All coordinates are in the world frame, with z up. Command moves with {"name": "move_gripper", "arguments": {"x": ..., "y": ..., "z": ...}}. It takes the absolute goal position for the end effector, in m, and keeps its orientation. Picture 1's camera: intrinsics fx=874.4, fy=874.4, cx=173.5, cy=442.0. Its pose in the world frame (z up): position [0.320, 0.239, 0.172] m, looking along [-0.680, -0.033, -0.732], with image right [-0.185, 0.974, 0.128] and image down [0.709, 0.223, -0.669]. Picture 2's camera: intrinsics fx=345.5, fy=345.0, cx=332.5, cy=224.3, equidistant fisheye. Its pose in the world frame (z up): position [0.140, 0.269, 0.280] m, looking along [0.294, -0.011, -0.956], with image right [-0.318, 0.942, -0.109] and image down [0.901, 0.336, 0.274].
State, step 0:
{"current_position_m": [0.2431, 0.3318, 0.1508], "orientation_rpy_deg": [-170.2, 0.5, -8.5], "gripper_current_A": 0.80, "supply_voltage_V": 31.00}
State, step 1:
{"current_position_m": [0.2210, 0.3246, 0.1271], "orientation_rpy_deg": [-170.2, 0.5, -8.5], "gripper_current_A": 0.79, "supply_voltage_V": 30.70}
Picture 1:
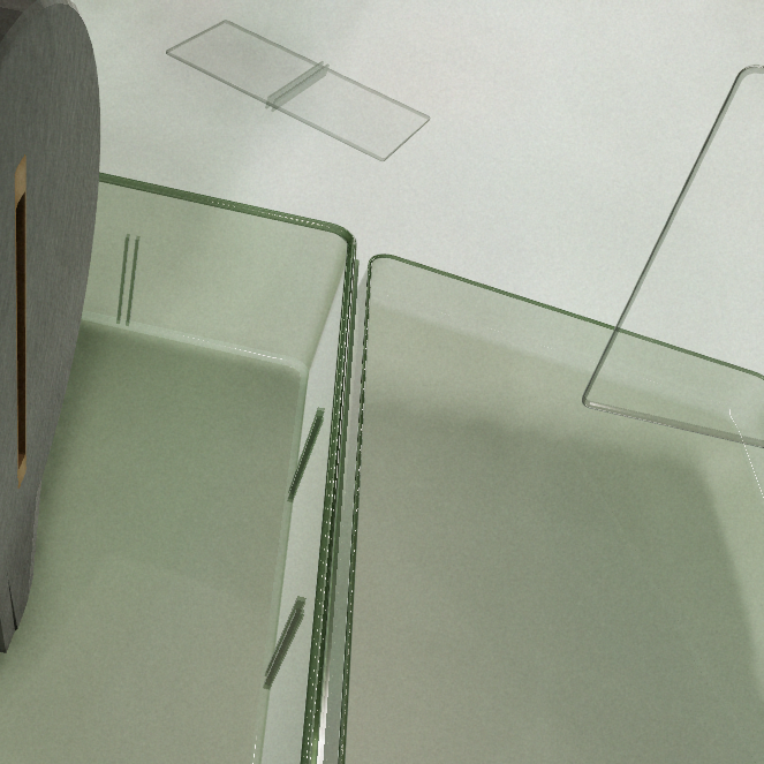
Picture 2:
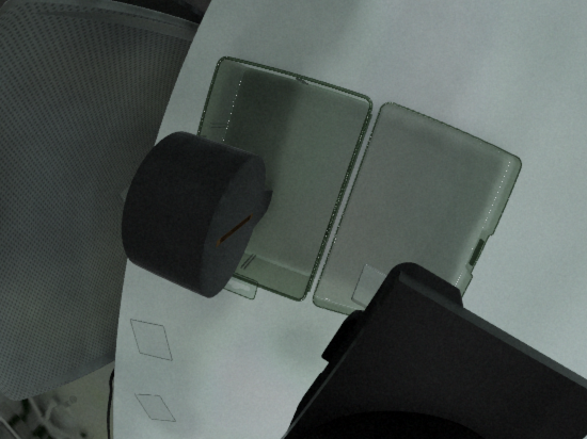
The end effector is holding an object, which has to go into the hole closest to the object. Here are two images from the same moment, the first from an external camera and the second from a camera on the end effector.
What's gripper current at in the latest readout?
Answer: 0.79 A
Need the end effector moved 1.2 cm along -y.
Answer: {"name": "move_gripper", "arguments": {"x": 0.2210, "y": 0.3126, "z": 0.1271}}
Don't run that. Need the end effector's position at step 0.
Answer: [0.2431, 0.3318, 0.1508]
